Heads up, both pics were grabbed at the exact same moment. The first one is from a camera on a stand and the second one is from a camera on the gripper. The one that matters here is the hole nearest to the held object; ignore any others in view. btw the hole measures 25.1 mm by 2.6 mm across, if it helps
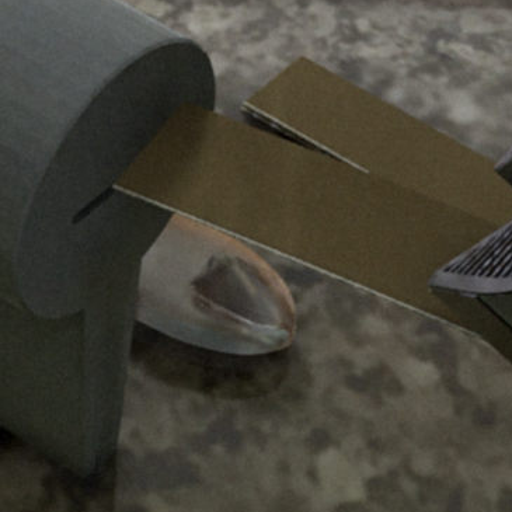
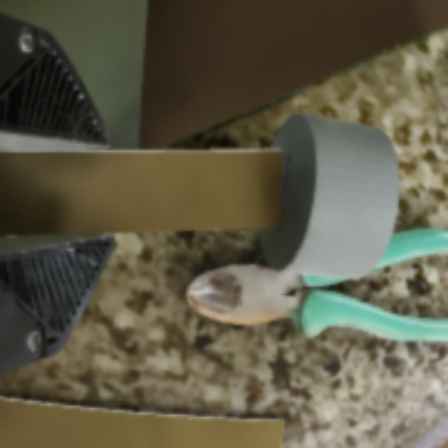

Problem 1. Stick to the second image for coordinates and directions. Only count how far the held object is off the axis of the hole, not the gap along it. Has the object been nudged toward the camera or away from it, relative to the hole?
Toward it
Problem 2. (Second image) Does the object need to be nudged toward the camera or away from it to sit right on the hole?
Away from it
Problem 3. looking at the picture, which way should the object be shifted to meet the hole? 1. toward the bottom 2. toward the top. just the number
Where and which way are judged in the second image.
1
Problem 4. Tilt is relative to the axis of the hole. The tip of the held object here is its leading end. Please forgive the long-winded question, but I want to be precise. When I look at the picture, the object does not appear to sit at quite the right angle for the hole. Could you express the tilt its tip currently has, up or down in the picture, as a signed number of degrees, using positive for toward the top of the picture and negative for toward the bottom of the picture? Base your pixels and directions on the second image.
+9°
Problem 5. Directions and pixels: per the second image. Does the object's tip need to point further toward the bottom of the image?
Yes
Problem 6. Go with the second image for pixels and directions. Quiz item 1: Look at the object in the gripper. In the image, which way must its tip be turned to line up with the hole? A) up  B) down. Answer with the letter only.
B
